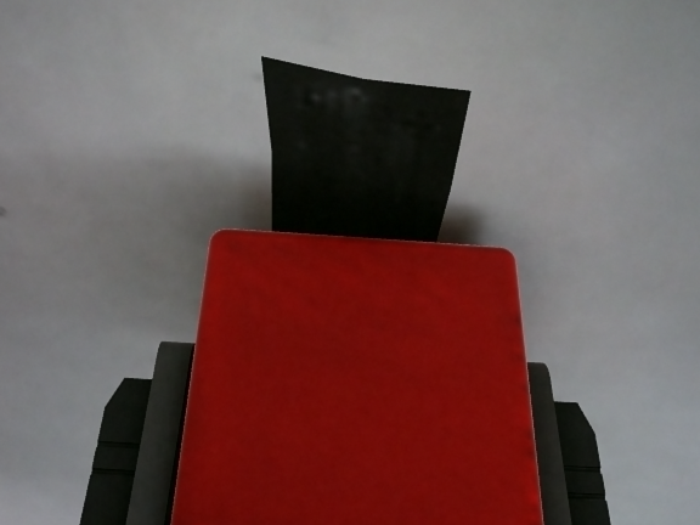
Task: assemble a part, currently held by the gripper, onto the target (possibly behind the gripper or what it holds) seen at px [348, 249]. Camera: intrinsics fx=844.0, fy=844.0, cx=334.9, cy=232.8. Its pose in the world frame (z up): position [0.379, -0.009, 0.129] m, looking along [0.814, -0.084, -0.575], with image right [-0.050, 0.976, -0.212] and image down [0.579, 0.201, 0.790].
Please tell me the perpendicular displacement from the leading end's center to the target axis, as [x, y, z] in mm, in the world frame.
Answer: [-2.4, -2.8, 0.0]
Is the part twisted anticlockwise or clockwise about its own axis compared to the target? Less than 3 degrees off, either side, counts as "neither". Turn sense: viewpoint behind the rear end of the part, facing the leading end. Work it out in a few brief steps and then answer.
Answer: Across its leading end, its midline runs from [218, 298] to [482, 315]
Matched to the target, that would run from [218, 300] to [483, 313]
So it's rolled about 2° clockwise
Final answer: neither
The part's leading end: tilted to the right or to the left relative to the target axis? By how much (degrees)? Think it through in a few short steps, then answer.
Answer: Leading end at [351, 307]
30 mm back along its center line: [347, 477]
If it were straight, that would be at [311, 470]
The difference has a component of 36.0 px to the right
At about 6.49 px/mm, that's 36.0 / 6.49 = 5.5 mm
Its rear end leans asin(5.5 / 30) = 11° that way, so its leading end points to the left
Final answer: Left, 11 degrees
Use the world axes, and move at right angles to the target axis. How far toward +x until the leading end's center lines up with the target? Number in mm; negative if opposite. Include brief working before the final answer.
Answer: Move to the right ≈ -3.0 mm, along [0.07, 1.00, 0.00]
Move further from the camera ≈ -2.2 mm, along [1.00, -0.07, 0.00]
x: -3.0 × 0.07 + -2.2 × 1.0 = -2.4 mm
Final answer: -2.4
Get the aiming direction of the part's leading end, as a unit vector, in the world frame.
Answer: [-0.03, -0.18, -0.98]
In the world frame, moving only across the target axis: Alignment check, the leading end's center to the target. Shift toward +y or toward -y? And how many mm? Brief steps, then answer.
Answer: Move to the right ≈ -3.0 mm, along [0.07, 1.00, 0.00]
Move further from the camera ≈ -2.2 mm, along [1.00, -0.07, 0.00]
y: -3.0 × 1.0 + -2.2 × -0.07 = -2.8 mm
Final answer: -y, 2.8 mm
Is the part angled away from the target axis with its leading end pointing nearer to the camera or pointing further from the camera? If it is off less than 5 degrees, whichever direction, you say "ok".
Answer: ok
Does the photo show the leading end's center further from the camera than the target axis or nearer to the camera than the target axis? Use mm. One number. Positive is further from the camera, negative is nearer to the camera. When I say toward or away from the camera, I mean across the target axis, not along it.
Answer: 2.2
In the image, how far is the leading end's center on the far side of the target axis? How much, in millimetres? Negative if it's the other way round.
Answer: 2.2
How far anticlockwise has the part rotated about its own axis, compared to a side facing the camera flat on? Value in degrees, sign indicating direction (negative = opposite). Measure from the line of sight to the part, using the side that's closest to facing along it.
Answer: -5
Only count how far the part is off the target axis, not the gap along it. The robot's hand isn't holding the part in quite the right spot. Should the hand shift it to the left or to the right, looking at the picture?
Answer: It should shift it to the left.
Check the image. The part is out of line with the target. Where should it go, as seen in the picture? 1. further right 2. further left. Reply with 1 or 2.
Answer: 2
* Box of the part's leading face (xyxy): [211, 221, 516, 371]
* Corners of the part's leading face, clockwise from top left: [211, 221], [516, 242], [456, 371], [222, 357]
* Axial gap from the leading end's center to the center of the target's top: 10.1 mm
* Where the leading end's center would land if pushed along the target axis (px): [362, 260]
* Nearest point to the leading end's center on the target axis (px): [336, 296]
